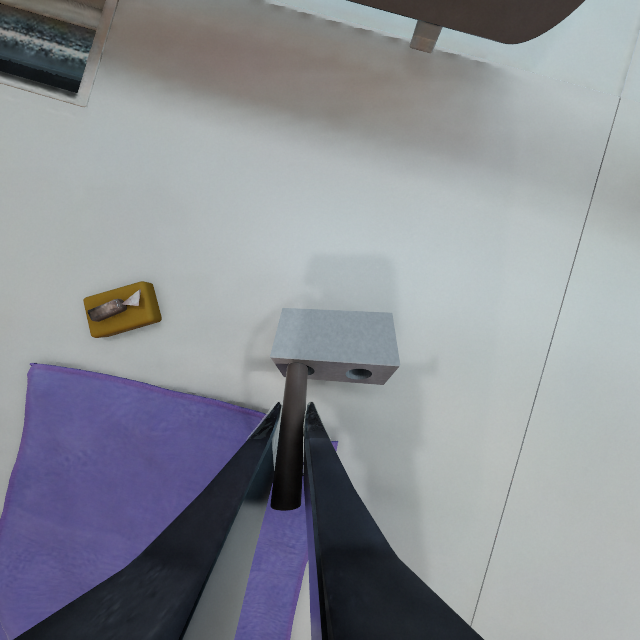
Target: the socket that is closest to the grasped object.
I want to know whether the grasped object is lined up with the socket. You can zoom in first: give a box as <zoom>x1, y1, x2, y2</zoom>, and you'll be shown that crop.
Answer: <zoom>190, 320, 400, 530</zoom>
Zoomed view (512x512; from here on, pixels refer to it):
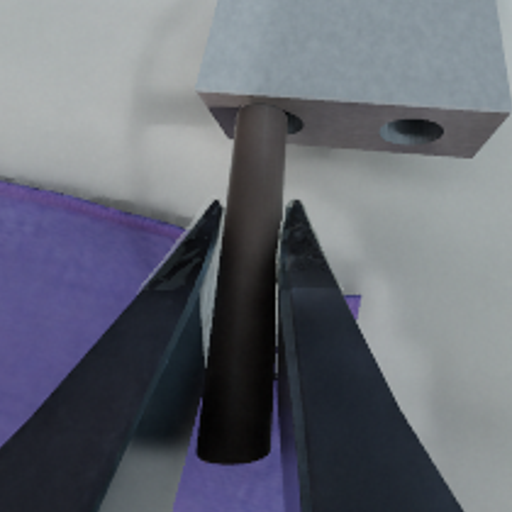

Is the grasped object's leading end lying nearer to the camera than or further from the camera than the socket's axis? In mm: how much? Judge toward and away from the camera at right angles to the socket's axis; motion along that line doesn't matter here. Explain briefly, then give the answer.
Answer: Leading end at (262,115), socket at (273,122)
Gap along the axis ≈ 0.8 mm
Pushed straight in, it lands at (262,112)
Its miss has a component of 8.1 px nearer to the camera
Scale that way ≈ 1.36 px/mm
Offset = 8.1 / 1.36 = 6.0 mm
Answer: 6.0 mm nearer

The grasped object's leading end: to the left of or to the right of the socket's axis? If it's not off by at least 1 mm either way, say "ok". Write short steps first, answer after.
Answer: Leading end at (262,115), socket at (273,122)
Gap along the axis ≈ 0.8 mm
Pushed straight in, it lands at (262,112)
Its miss has a component of 12.0 px to the left
Scale that way ≈ 4.1 px/mm
Offset = 12.0 / 4.1 = 2.9 mm
Answer: Left

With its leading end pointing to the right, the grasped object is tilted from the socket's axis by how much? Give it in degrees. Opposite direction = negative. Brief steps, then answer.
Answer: Leading end at (262,115)
50 mm back along its center line: (239,393)
If it were straight, that would be at (217,390)
The difference has a component of 22.4 px to the right
At about 5.75 px/mm, that's 22.4 / 5.75 = 3.9 mm
Its tail end leans asin(3.9 / 50) = 4° that way, so its leading end points to the left
Answer: -4

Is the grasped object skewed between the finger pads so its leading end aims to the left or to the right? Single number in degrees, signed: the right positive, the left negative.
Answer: 0
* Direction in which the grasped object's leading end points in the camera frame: [0.01, -0.81, 0.59]
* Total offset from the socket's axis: 6.6 mm
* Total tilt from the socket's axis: 5°
